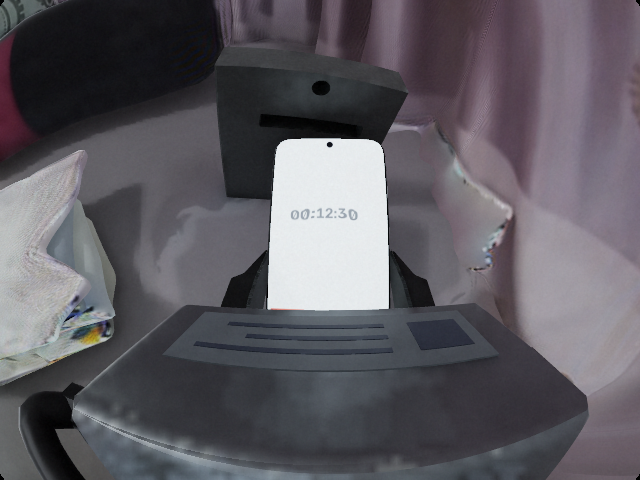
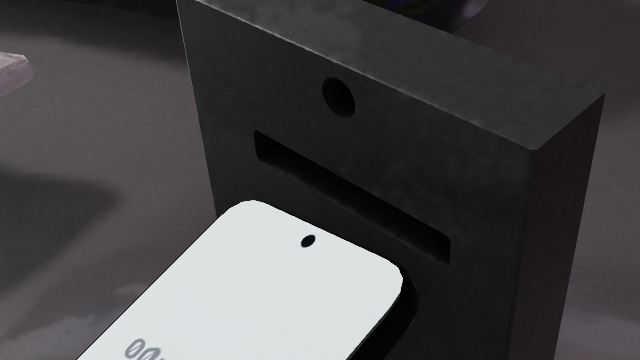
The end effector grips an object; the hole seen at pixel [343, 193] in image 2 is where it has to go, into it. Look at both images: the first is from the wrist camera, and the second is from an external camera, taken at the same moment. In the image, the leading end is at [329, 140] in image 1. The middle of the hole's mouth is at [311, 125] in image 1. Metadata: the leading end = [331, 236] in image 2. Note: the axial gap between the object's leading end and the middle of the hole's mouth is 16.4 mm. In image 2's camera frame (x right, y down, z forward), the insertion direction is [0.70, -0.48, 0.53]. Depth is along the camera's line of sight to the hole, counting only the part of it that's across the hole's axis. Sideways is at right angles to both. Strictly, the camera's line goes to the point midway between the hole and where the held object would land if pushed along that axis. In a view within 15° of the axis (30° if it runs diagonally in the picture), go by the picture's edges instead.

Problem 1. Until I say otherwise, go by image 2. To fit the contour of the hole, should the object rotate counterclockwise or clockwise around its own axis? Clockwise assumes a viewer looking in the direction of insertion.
clockwise

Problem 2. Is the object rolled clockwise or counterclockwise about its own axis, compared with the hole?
counterclockwise

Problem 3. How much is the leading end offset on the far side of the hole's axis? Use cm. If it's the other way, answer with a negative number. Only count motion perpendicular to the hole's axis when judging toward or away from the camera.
-0.9

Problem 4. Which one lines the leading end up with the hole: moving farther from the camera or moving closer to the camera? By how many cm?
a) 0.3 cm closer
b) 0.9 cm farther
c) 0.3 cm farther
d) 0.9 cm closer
b

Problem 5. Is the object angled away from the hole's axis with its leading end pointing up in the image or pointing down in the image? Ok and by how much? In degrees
10.0° up

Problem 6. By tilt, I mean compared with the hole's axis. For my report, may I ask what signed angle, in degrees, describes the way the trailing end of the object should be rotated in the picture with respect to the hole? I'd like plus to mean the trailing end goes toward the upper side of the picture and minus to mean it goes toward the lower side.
+10.0°

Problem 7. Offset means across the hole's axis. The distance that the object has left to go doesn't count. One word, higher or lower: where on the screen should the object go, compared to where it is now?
higher

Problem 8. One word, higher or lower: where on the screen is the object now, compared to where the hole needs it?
lower

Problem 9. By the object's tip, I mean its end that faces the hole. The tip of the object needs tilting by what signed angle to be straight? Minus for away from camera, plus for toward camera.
-12.7°

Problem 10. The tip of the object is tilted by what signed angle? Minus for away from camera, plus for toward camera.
+12.7°
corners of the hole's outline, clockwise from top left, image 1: [259, 113], [364, 126], [359, 138], [258, 126]
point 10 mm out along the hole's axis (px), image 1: [311, 134]
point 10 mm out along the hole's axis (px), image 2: [318, 212]
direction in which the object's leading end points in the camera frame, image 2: [0.65, -0.68, 0.34]
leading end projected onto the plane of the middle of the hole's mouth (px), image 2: [373, 204]
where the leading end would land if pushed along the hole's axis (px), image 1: [328, 124]
